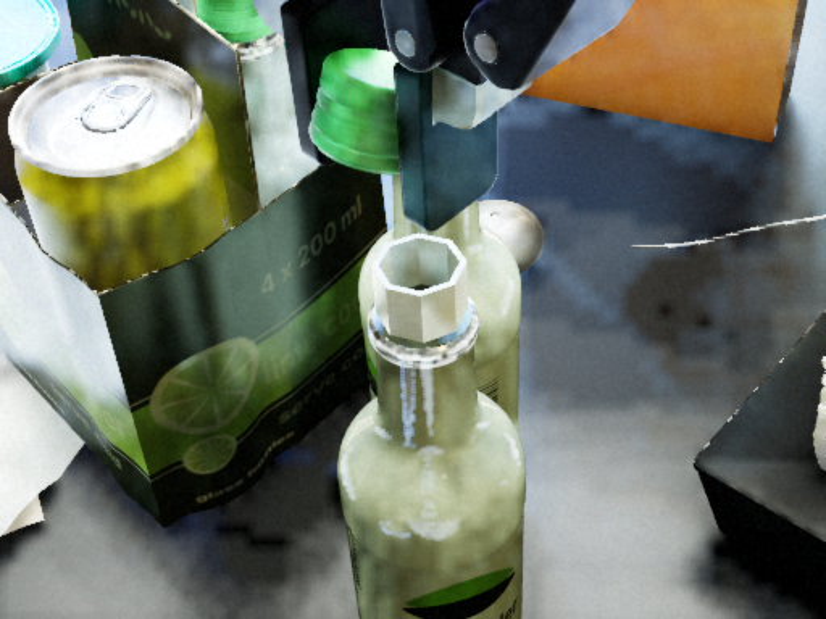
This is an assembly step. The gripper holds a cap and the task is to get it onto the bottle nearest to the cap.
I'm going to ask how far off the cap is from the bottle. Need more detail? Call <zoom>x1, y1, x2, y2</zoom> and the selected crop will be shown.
<zoom>210, 30, 550, 370</zoom>
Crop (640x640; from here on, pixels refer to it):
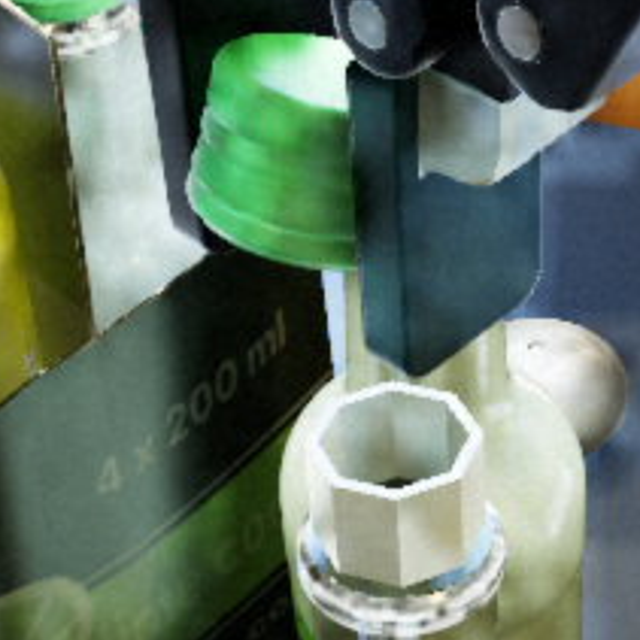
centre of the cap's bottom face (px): (304, 226)
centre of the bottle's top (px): (393, 438)
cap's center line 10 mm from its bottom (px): (323, 138)
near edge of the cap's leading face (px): (314, 275)
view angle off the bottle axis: 49°
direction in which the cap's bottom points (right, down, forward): [-0.22, 0.86, 0.46]
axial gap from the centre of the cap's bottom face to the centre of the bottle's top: 31.7 mm
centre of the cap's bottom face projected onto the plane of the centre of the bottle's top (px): (323, 451)
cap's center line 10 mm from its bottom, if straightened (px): (297, 147)
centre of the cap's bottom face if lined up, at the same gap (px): (379, 213)
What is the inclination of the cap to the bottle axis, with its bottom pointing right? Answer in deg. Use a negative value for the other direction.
-16
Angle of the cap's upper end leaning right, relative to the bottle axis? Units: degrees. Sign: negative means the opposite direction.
16
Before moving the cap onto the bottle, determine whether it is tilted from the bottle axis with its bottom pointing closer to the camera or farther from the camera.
closer
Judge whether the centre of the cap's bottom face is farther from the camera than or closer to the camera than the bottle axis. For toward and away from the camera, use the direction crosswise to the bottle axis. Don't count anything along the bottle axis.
closer
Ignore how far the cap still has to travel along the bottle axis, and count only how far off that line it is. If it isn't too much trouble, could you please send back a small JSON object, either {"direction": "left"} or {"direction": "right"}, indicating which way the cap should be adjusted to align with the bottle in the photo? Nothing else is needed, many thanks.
{"direction": "right"}
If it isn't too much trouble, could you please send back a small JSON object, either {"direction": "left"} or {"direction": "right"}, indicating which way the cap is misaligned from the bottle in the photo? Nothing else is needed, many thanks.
{"direction": "left"}
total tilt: 21°
